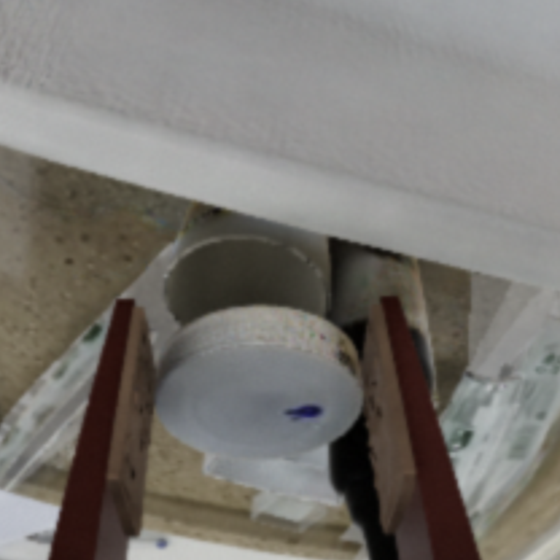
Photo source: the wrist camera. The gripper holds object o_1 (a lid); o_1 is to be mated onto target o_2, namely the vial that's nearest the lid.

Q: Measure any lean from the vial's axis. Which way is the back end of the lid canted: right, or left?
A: It's canted right.

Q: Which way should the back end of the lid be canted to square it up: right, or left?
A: It should be canted left.

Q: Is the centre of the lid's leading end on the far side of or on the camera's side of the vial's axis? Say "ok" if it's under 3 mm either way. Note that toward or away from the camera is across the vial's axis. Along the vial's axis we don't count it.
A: ok

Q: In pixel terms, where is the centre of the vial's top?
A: (246, 301)

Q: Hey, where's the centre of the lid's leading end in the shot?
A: (258, 372)

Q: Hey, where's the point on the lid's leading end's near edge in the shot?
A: (266, 304)

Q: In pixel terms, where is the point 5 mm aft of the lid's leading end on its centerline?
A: (258, 391)

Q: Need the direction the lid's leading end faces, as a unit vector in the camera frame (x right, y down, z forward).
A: [-0.04, -0.56, 0.83]

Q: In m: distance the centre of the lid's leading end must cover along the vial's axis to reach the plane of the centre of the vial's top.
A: 0.0195 m

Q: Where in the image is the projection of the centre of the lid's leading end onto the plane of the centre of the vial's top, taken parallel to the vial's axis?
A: (264, 308)

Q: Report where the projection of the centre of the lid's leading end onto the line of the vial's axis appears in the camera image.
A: (238, 365)
